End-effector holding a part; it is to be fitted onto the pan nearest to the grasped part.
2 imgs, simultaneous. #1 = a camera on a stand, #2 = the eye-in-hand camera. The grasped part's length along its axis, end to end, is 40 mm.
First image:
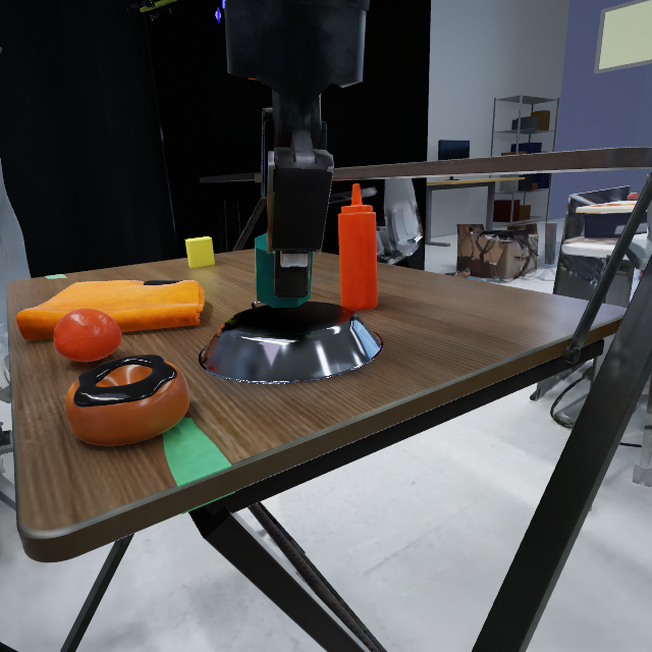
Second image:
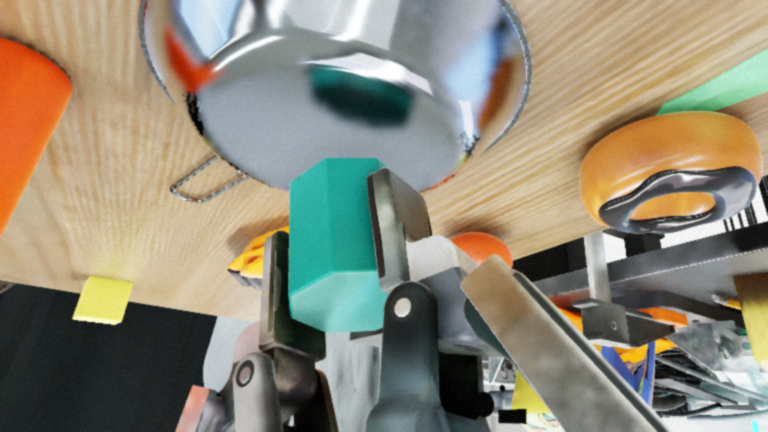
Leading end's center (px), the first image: (282, 294)
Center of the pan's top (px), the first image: (291, 315)
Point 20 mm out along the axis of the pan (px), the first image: (289, 289)
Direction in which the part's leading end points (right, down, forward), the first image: [-0.07, 0.84, 0.54]
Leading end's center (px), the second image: (347, 196)
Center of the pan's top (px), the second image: (332, 147)
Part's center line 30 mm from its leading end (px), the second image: (354, 274)
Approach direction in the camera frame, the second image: [0.07, -0.91, 0.41]
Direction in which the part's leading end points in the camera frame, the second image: [-0.12, -0.79, 0.60]
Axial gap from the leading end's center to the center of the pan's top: 17.8 mm
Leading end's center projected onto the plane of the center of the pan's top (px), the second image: (353, 151)
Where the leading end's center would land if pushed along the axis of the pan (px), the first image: (284, 318)
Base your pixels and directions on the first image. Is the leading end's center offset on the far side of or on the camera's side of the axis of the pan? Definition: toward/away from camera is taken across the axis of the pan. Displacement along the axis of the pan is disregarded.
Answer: Camera's side
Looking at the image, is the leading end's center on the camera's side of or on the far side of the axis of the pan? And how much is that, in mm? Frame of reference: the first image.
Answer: Camera's side, 5.5 mm
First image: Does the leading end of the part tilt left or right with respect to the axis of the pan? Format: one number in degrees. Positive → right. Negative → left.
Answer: -5
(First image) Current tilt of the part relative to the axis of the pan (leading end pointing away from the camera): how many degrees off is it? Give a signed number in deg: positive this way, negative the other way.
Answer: 16
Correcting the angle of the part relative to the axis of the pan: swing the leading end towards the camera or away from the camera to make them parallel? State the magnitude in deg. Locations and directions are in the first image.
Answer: Towards, 16°
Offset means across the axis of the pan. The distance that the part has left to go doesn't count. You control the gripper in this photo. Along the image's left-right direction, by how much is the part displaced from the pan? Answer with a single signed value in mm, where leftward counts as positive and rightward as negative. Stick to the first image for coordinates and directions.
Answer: +4.9 mm
